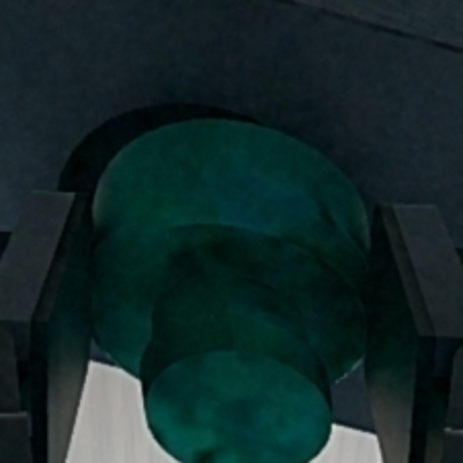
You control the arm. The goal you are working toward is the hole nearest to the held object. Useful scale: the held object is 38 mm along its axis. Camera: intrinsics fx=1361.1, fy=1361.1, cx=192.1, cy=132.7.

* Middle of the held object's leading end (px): (231, 220)
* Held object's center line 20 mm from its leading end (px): (234, 319)
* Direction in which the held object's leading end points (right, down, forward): [0.01, -0.52, 0.86]
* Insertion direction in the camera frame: [0.02, -0.31, 0.95]
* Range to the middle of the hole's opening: 18.0 cm
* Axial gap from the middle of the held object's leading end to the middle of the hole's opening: 5.8 mm
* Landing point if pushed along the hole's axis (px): (231, 203)
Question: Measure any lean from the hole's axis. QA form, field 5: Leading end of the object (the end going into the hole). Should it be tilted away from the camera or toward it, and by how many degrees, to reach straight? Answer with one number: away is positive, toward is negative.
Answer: 12.9°
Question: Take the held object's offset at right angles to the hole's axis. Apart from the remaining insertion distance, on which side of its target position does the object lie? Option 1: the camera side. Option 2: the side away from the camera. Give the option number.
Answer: 1
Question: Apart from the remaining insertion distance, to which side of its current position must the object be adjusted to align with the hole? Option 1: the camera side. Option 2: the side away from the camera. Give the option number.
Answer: 2
